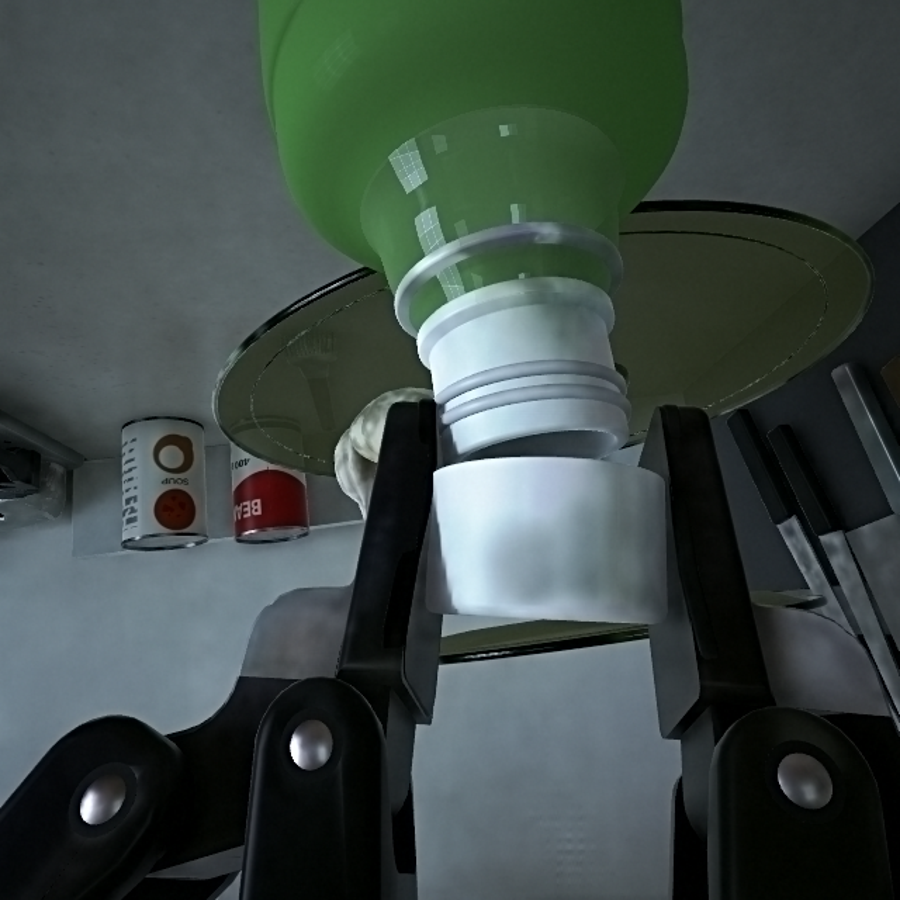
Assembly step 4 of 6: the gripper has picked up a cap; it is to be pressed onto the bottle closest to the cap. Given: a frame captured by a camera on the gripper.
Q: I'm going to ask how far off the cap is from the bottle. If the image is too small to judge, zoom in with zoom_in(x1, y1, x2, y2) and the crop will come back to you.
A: zoom_in(340, 370, 720, 750)
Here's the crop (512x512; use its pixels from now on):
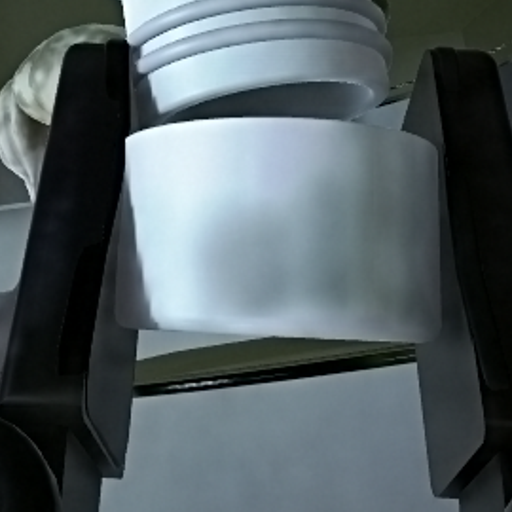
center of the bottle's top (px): (264, 118)
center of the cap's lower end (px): (274, 153)
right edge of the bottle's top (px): (392, 95)
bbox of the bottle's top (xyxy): [142, 76, 391, 151]
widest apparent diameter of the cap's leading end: 317 px
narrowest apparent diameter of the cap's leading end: 64 px
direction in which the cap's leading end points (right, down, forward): [0.05, -0.97, 0.25]
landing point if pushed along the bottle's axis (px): (265, 107)
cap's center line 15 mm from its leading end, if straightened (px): (303, 311)
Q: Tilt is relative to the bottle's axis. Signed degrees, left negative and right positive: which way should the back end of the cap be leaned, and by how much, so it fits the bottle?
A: +11°
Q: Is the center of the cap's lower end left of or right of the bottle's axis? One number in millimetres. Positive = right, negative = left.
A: 0
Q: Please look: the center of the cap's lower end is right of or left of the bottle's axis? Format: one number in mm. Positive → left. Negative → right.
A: 0
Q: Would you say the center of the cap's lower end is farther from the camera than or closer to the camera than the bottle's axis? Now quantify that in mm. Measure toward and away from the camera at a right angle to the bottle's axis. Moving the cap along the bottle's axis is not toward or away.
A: closer, 4 mm
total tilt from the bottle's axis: 11°
